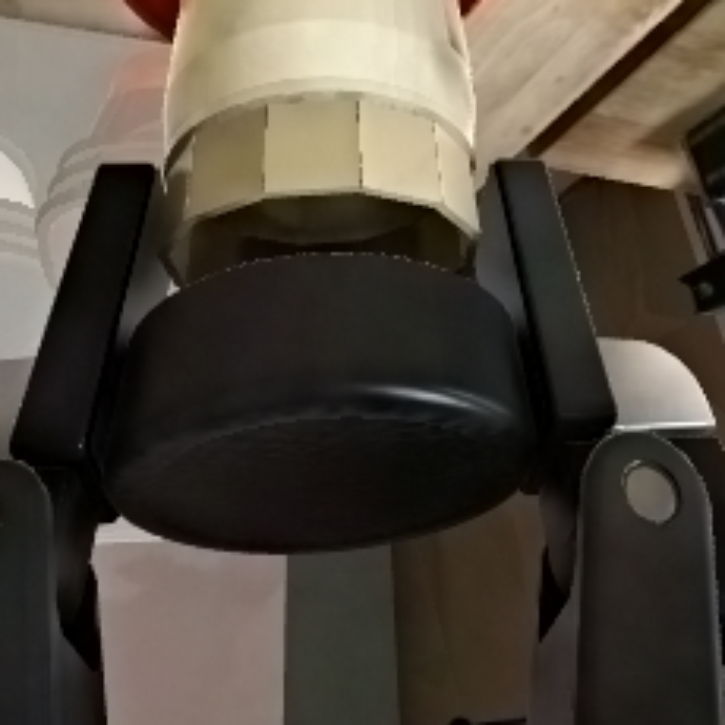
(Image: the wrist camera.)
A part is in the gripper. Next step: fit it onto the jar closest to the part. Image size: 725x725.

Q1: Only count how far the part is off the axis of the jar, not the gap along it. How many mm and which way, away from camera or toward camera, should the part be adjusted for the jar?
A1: 2 mm toward the camera.

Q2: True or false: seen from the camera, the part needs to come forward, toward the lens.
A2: True
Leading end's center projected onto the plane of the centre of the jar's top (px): (324, 268)

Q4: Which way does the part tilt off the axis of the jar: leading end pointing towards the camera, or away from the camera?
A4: Away

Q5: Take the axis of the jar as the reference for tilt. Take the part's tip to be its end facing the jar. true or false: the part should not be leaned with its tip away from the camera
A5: true
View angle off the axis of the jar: 68°
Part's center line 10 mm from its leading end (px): (325, 440)
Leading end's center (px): (326, 356)
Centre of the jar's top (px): (323, 262)
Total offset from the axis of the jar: 2 mm
